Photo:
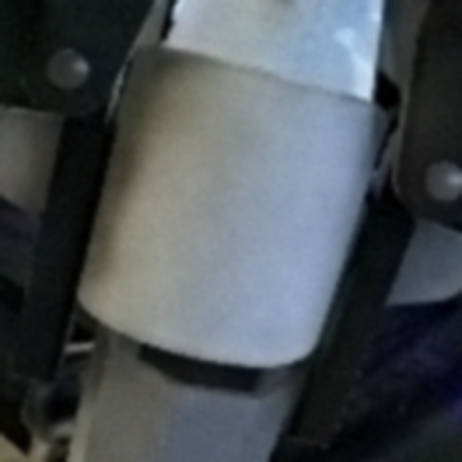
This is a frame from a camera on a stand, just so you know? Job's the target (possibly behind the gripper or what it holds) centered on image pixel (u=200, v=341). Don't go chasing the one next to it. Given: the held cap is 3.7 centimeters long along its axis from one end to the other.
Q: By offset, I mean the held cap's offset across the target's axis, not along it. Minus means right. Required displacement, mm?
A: -2 mm
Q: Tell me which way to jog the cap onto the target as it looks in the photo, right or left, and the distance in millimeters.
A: Right, 2 millimeters
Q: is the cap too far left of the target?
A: yes
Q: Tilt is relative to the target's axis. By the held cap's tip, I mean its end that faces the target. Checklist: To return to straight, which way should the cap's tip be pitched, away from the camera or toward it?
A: The tip should be pitched 7° away from the camera.
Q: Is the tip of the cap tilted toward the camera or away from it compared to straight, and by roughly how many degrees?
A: Toward the camera, 7°
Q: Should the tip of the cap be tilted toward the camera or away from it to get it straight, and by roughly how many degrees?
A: Away from the camera, 7°
